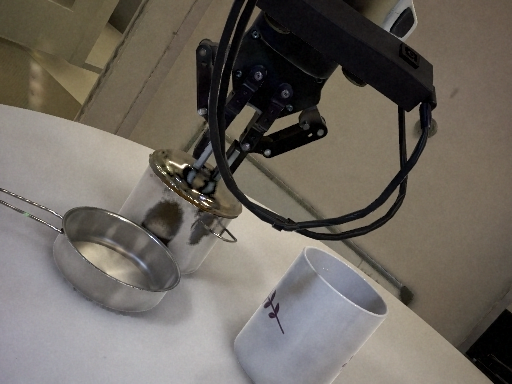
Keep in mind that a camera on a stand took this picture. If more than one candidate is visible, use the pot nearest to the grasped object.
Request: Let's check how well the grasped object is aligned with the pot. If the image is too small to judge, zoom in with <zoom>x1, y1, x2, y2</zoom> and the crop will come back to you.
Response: <zoom>100, 130, 290, 320</zoom>
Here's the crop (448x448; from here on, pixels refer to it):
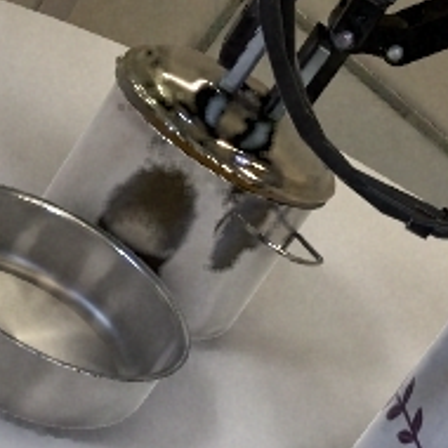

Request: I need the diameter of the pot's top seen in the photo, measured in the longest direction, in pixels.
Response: 249 px

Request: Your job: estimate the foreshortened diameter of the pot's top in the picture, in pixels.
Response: 72 px

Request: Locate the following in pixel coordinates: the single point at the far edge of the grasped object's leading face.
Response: (252, 92)

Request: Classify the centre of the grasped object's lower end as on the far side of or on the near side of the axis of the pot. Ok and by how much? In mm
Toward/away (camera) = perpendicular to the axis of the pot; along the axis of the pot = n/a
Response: Unclear from this view: somewhere between 2 mm to the near side and 11 mm to the far side. A closer look or another angle would help.

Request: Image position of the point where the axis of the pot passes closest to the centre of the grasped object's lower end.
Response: (231, 121)

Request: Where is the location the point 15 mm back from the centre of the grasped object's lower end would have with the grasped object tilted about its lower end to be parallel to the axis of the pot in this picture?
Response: (253, 90)

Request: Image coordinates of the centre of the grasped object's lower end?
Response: (232, 122)

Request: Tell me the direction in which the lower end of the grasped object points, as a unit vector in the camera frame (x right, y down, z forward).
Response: [-0.57, 0.77, 0.27]

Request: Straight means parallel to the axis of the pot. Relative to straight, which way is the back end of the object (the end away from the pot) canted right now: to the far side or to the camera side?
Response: Camera side

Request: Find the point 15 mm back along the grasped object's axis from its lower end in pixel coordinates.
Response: (253, 91)

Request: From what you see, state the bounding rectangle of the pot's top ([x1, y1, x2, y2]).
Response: [115, 59, 328, 209]

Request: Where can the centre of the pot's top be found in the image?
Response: (224, 131)

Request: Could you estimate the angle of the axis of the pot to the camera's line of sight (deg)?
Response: 73 degrees

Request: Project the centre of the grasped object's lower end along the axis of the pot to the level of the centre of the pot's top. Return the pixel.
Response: (225, 132)

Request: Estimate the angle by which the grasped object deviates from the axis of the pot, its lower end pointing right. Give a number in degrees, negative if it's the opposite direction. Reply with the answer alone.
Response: -1
